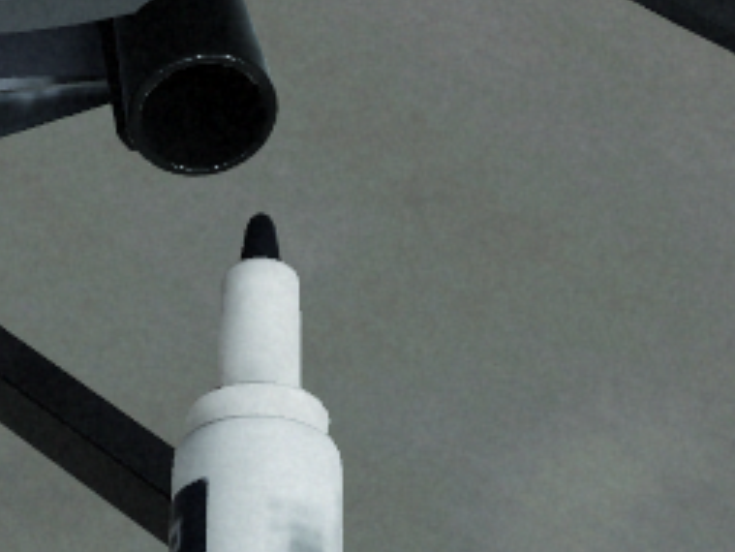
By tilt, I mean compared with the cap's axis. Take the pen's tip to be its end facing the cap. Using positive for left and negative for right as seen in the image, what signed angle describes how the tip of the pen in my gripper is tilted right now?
-12°
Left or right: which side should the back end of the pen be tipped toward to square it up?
Right
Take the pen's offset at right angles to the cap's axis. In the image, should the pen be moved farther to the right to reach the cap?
No
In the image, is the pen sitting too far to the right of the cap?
Yes
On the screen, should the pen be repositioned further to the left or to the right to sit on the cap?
It should be repositioned further to the left.
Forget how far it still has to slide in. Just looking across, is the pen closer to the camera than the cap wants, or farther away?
farther away
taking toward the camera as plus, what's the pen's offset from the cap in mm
-9.7 mm
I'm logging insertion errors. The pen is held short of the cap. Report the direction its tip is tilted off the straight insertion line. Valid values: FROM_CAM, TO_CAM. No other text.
TO_CAM
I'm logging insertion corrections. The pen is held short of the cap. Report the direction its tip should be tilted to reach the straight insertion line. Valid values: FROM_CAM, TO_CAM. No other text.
FROM_CAM
